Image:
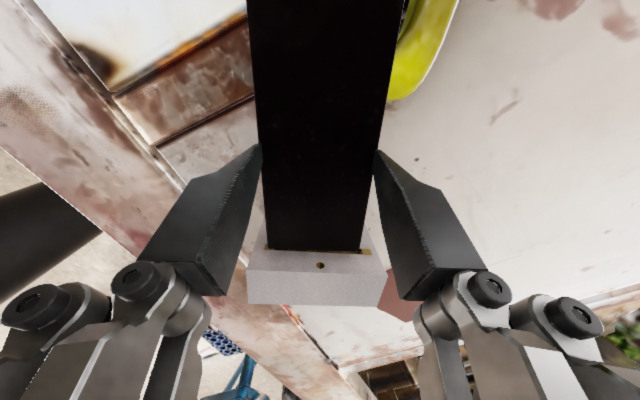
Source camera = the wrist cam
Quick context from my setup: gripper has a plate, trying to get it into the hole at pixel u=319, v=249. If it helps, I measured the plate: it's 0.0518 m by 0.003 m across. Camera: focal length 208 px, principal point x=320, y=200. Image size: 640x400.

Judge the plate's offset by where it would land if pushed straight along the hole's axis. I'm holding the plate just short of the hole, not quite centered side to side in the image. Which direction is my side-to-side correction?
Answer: Rightward.
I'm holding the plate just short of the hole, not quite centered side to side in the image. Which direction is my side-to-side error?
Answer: Leftward.
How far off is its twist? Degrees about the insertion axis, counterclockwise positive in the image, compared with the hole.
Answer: -2
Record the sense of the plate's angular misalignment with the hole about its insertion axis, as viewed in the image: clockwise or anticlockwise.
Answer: clockwise
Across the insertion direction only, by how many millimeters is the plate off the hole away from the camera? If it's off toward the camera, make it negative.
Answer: -5.2 mm
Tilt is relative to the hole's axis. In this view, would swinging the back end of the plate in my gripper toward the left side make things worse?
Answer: Yes
